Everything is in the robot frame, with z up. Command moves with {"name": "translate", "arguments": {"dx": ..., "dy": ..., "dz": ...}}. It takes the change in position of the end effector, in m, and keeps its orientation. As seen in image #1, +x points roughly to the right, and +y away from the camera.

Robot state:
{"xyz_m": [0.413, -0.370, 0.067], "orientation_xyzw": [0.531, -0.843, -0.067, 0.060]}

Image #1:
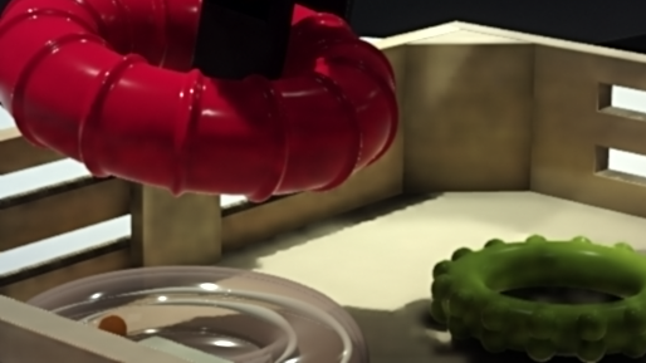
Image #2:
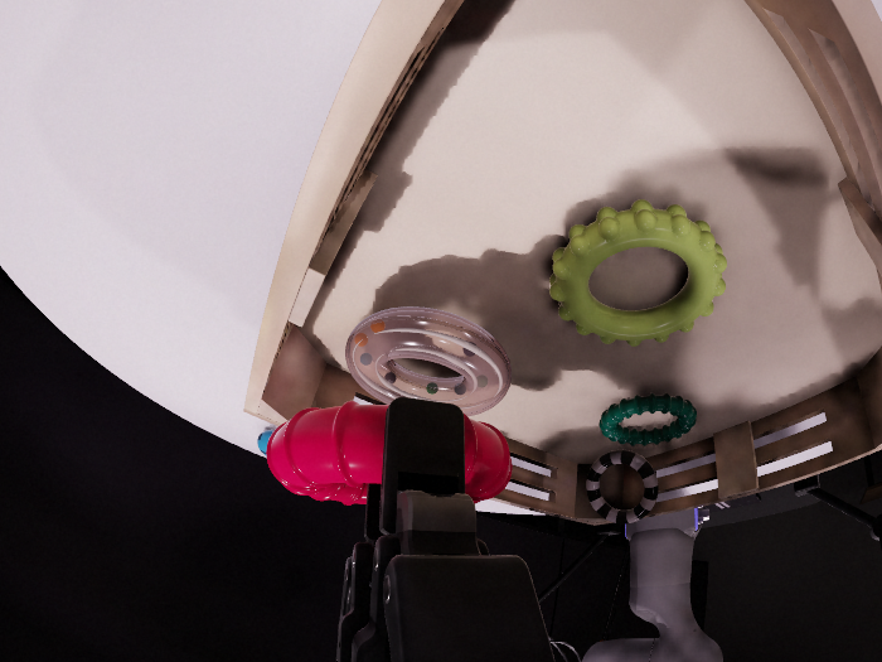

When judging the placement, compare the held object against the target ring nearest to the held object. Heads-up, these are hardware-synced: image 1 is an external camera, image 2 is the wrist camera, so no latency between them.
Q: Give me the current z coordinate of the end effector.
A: 0.067
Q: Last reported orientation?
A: [0.531, -0.843, -0.067, 0.060]
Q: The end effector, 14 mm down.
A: {"name": "translate", "arguments": {"dx": 0.000, "dy": 0.000, "dz": -0.014}}
